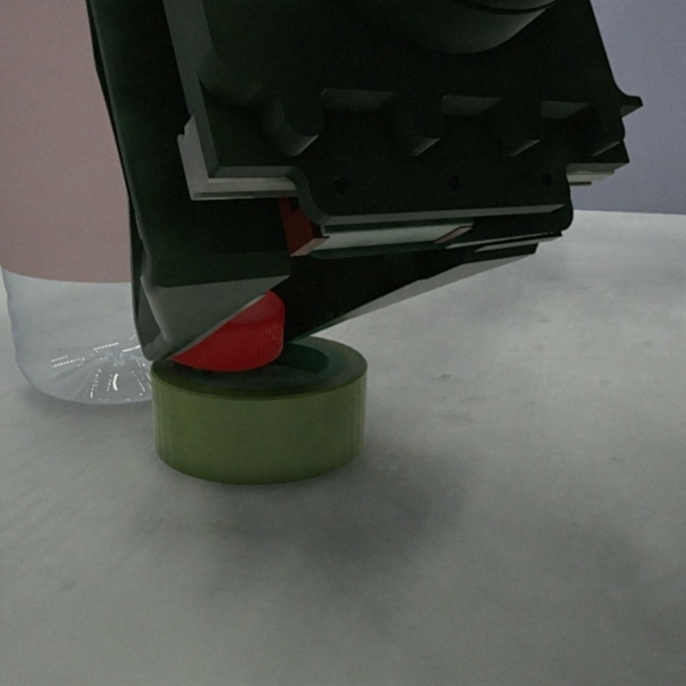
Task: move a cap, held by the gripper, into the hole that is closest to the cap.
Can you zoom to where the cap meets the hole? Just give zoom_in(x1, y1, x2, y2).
zoom_in(80, 170, 450, 540)
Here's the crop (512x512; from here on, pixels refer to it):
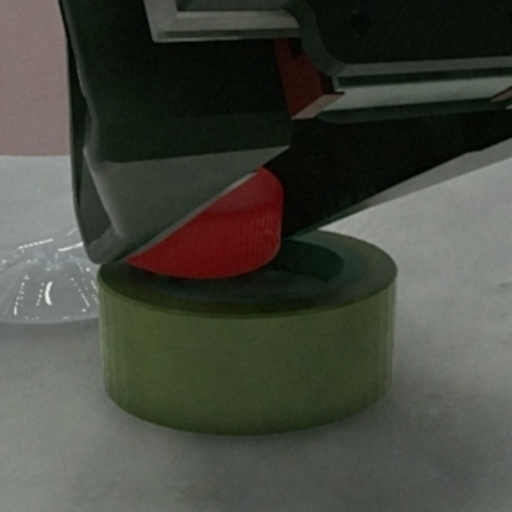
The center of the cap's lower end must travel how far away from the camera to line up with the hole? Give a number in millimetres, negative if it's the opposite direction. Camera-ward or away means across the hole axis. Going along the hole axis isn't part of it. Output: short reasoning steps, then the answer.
Bottom at [193, 236], hole at [249, 263]
Gap along the axis ≈ 4.2 mm
Pushed straight in, it lands at [194, 258]
Its miss has a component of 6.0 px away from the camera
Scale that way ≈ 1.64 px/mm
Offset = 6.0 / 1.64 = 3.7 mm
Final answer: -3.7
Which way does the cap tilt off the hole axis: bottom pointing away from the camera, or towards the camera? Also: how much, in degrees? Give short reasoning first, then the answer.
If it were straight, the cap would be seen about 74° from end-on
It's seen about 64° from end-on
Its back end leans 74 - 64 = 10° towards the camera, so its bottom points away from the camera
Final answer: Away, 10 degrees
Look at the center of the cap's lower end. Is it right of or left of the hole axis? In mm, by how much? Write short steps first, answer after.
Bottom at [193, 236], hole at [249, 263]
Gap along the axis ≈ 4.2 mm
Pushed straight in, it lands at [194, 258]
Its miss has a component of 55.4 px left
Scale that way ≈ 5.54 px/mm
Offset = 55.4 / 5.54 = 10.0 mm
Final answer: Left, 10.0 mm
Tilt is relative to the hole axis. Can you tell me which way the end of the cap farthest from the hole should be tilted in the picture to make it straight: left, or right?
Left
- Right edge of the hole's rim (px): [344, 261]
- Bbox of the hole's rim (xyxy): [152, 237, 344, 295]
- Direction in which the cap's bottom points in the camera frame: [-0.13, 0.89, 0.43]
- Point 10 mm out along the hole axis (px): [248, 210]
